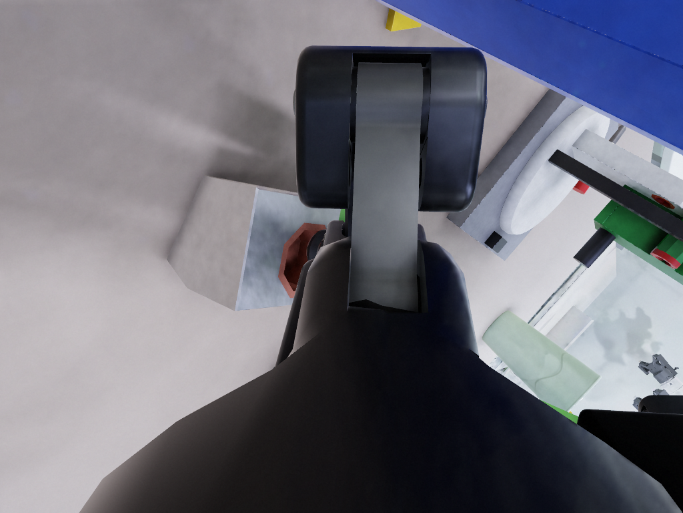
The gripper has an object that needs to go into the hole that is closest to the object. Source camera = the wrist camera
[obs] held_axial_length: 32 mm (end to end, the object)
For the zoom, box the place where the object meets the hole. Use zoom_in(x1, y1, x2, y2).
zoom_in(230, 170, 370, 310)
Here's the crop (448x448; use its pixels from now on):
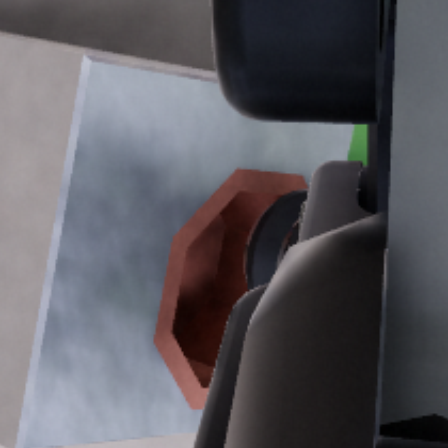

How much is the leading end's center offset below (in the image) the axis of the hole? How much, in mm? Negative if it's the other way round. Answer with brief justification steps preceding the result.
Leading end at (281, 250), hole at (248, 290)
Gap along the axis ≈ 0.6 mm
Pushed straight in, it lands at (278, 249)
Its miss has a component of 48.1 px toward the top of the picture
Scale that way ≈ 7.75 px/mm
Offset = 48.1 / 7.75 = 6.2 mm
Final answer: -6.2

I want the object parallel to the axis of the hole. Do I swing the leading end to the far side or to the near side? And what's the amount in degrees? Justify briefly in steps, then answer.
If it were straight, the object would be seen about 51° from end-on
It's seen about 47° from end-on
Its back end leans 51 - 47 = 4° to the near side, so its leading end points to the far side
Final answer: 4° to the near side

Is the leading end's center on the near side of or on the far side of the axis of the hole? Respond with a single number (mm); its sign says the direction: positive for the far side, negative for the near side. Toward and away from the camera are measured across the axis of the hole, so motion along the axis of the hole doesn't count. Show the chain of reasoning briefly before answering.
Leading end at (281, 250), hole at (248, 290)
Gap along the axis ≈ 0.6 mm
Pushed straight in, it lands at (278, 249)
Its miss has a component of 16.7 px to the far side
Scale that way ≈ 4.9 px/mm
Offset = 16.7 / 4.9 = 3.4 mm
Final answer: 3.4

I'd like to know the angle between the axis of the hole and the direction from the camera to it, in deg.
50

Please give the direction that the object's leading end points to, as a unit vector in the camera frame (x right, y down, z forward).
[-0.73, -0.23, 0.64]
